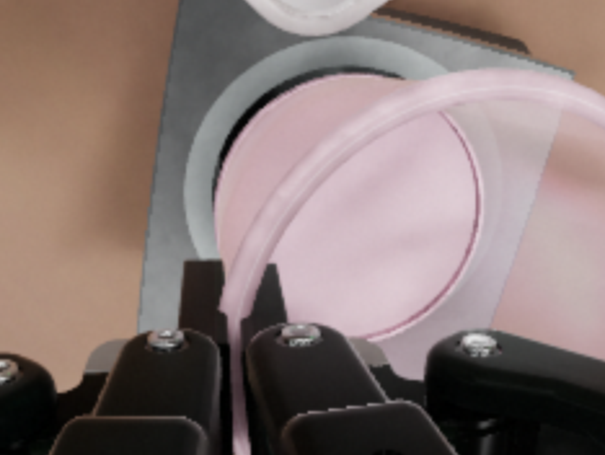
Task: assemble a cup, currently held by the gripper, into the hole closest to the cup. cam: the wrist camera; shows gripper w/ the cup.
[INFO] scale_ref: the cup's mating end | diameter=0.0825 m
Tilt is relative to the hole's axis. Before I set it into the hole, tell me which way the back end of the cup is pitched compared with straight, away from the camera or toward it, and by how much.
Toward the camera by 5°

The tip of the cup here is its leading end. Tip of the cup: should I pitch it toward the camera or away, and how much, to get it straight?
Toward, 5°

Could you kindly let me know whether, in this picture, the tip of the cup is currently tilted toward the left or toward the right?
The tip is tilted toward the left.

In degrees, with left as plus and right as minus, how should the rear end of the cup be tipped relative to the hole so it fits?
+10°

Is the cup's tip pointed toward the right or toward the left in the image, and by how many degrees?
Toward the left, 10°
